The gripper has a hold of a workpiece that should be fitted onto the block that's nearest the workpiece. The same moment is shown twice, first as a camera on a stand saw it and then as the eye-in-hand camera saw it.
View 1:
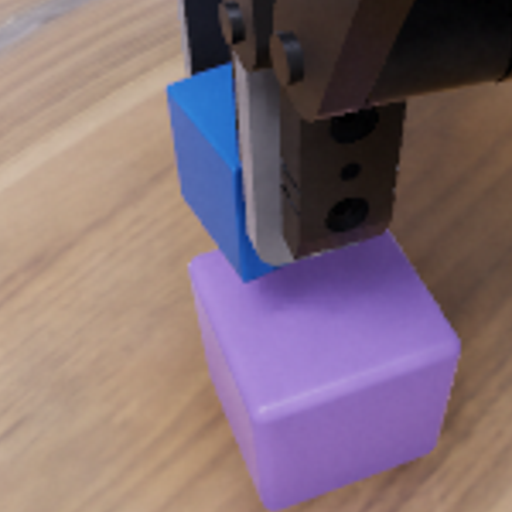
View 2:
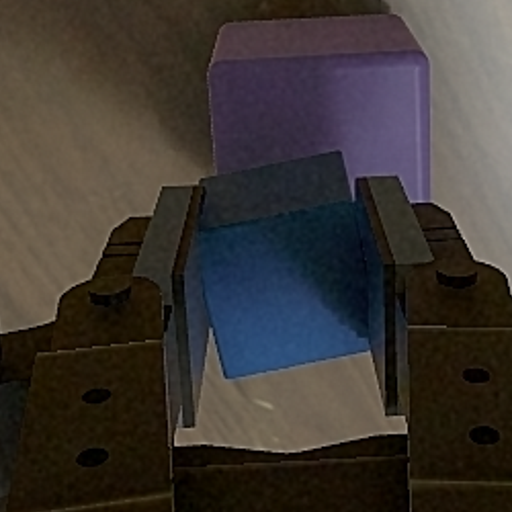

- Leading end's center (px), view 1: (274, 211)
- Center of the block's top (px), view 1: (319, 296)
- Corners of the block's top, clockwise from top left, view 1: (186, 255), (371, 200), (464, 343), (254, 417)
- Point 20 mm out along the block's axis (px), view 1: (319, 220)
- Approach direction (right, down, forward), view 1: [-0.01, 0.55, 0.83]
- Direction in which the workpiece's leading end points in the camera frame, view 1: [-0.02, 0.55, 0.84]
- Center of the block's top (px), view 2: (323, 165)
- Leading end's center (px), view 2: (284, 229)
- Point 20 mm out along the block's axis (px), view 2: (328, 204)
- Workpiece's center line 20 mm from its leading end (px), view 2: (286, 279)
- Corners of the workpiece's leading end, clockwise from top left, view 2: (197, 177), (341, 148), (367, 279), (230, 307)
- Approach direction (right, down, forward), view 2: [-0.03, -0.29, 0.96]
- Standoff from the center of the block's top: 17 mm
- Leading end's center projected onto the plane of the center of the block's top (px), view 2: (283, 193)
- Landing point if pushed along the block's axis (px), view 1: (278, 276)
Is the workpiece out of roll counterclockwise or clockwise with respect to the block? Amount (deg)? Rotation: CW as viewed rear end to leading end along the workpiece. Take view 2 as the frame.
Counterclockwise, 9°
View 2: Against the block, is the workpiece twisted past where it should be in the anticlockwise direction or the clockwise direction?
anticlockwise
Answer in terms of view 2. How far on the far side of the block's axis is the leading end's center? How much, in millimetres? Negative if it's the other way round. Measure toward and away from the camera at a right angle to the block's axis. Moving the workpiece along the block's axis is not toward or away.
5
